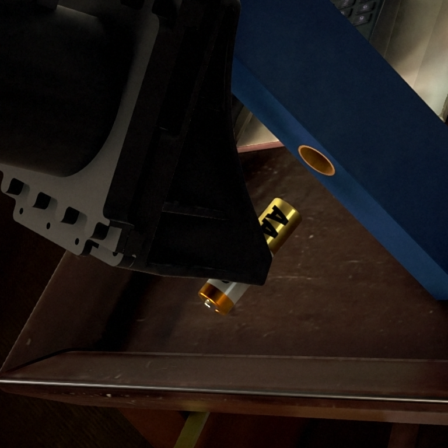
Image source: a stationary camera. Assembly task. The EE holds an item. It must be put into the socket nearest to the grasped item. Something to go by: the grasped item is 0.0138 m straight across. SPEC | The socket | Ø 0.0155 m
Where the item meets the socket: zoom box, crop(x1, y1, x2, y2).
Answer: crop(200, 90, 400, 290)
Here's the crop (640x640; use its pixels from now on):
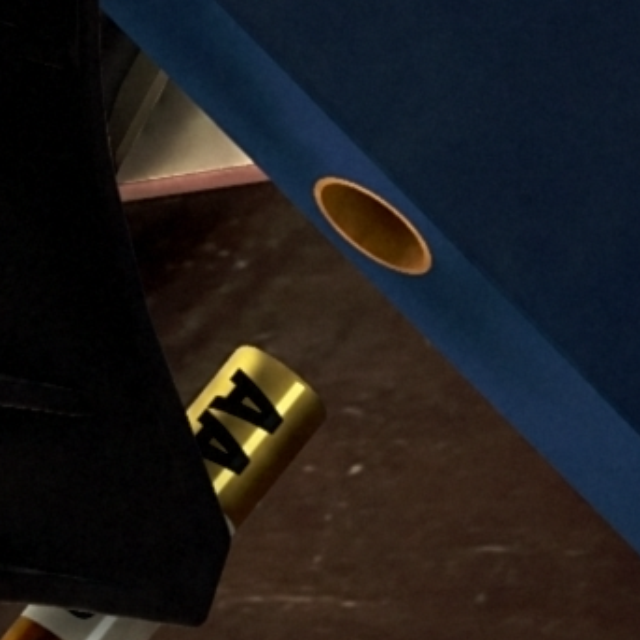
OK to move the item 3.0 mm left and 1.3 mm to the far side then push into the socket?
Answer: Not yet. Tilt the item's tail end 7° to the near side, pivoting on its leading end. Then make that move, and push it straight in.
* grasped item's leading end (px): (284, 380)
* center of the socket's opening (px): (372, 226)
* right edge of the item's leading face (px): (328, 415)
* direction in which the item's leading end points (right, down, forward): [0.62, -0.76, 0.20]
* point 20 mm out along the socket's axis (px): (279, 345)
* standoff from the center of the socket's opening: 23.7 mm
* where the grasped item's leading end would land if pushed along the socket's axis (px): (394, 238)
